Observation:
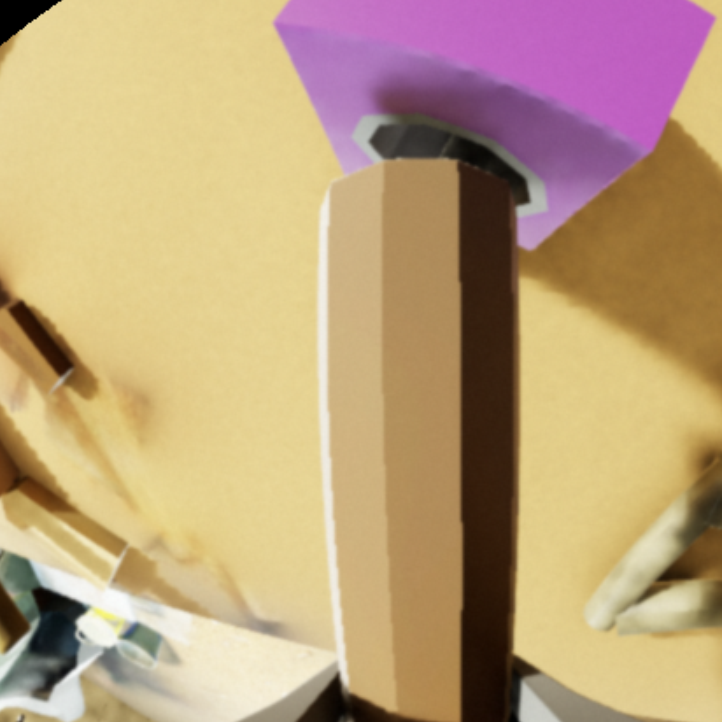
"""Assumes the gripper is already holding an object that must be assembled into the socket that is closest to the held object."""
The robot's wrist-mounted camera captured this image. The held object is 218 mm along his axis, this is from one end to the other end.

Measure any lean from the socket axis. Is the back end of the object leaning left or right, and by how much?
Right, 22°
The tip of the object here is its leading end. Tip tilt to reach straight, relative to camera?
12° toward the camera.
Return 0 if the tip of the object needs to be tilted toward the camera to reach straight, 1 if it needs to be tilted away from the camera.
0
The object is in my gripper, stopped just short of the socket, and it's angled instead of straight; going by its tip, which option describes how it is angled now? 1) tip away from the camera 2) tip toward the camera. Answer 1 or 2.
1
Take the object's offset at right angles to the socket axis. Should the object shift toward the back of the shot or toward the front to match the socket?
Toward the back
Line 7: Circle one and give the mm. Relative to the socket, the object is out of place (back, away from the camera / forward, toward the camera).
Forward, toward the camera, 13.9 mm
